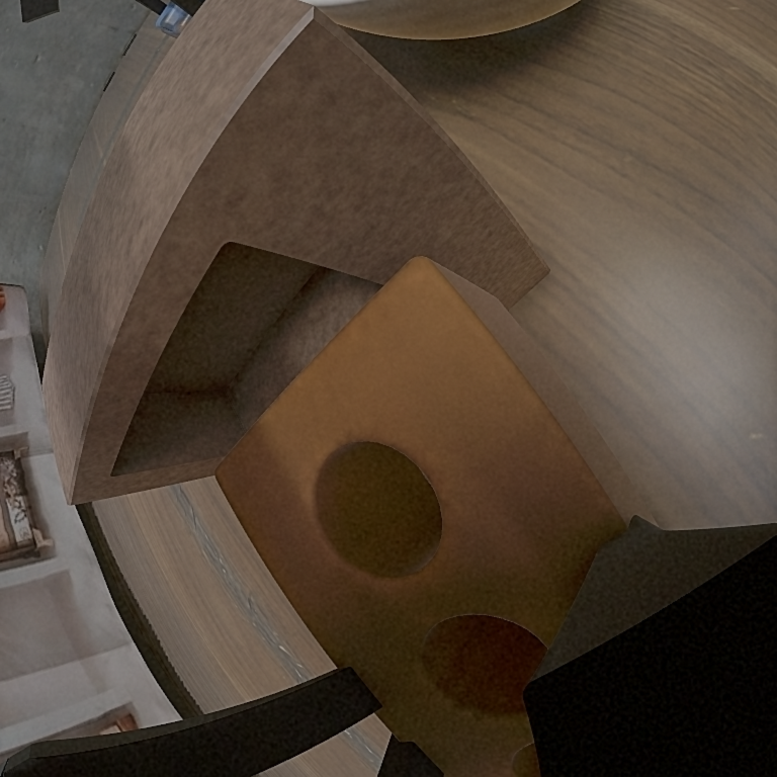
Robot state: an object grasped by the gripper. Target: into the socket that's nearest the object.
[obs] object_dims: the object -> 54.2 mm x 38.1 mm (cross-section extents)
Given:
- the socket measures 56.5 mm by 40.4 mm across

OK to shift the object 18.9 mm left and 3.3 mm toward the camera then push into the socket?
No. Tilt the object's tail end 3 degrees toward the camera, pivoting on its leading end. Then make that move, and push it straight in.

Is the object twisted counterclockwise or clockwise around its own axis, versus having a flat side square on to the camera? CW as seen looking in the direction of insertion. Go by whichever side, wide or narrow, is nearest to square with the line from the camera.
counterclockwise
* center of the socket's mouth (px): x=244, y=386
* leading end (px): x=356, y=377
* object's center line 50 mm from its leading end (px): x=511, y=600
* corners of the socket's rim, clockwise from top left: x=225, y=240, x=403, y=291, x=256, y=449, x=109, y=477
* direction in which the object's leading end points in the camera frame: [-0.56, -0.80, 0.23]
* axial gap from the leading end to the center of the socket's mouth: 8.5 mm
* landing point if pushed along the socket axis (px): x=334, y=342
